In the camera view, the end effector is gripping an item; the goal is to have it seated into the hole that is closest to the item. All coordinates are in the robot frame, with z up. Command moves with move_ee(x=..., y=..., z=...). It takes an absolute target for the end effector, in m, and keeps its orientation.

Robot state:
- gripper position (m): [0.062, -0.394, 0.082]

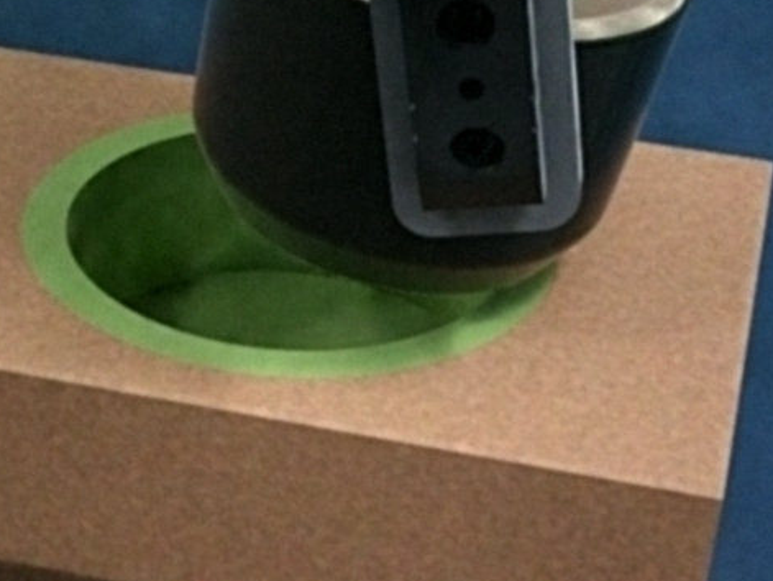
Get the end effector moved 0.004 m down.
move_ee(x=0.062, y=-0.394, z=0.078)
